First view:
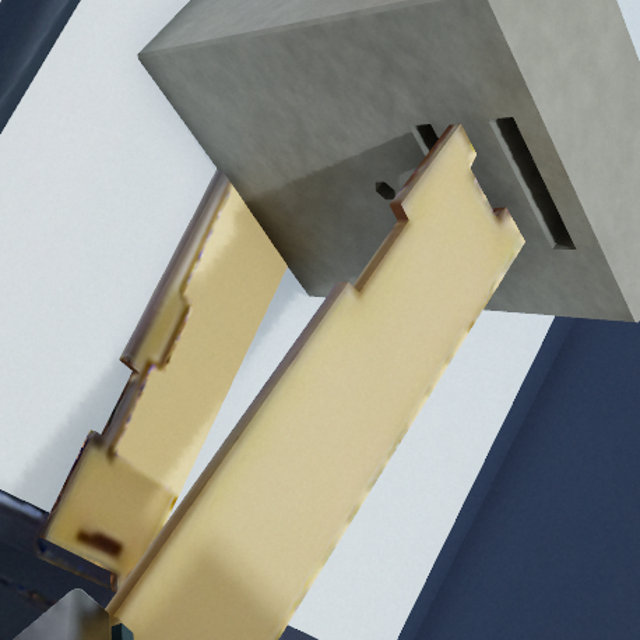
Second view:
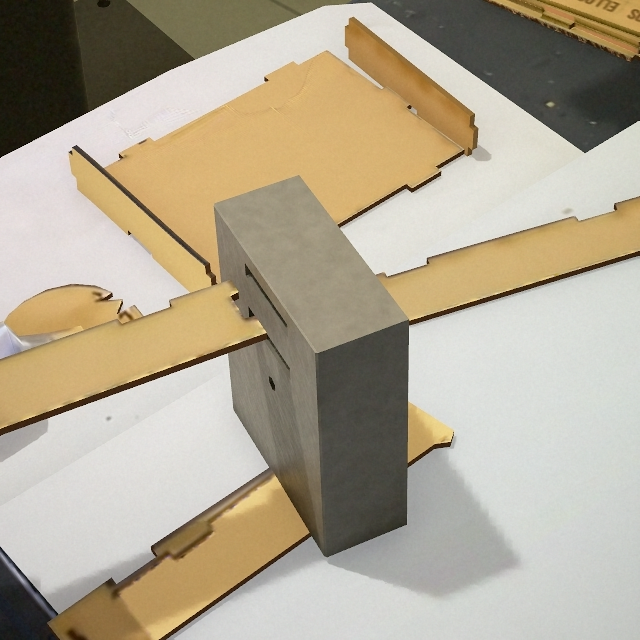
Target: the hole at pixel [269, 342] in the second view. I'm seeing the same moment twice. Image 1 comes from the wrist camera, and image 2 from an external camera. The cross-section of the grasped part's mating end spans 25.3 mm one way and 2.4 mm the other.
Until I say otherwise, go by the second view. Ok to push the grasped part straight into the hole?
Not yet. Shift the grasped part 10.8 mm toward the bottom of the picture and 5.9 mm further from the camera. Then push it straight in.
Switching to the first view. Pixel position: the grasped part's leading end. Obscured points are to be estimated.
(489, 184)
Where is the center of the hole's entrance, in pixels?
(454, 189)
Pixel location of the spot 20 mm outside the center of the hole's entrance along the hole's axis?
(396, 269)
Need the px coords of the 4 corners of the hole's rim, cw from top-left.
(408, 125), (430, 123), (497, 247), (476, 247)
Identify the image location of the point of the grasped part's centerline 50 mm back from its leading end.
(331, 419)
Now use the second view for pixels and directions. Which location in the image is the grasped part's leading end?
(249, 308)
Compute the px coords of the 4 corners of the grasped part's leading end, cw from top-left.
(230, 279), (268, 332), (268, 338), (231, 285)
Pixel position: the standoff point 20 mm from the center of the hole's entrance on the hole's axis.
(203, 366)
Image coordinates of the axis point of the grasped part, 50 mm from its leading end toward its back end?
(80, 367)
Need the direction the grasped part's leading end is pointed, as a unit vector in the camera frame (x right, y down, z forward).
[0.90, -0.32, 0.31]
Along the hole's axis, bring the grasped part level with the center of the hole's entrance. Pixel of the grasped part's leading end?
(261, 304)
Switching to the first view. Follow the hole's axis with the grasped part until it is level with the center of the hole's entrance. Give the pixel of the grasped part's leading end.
(499, 169)
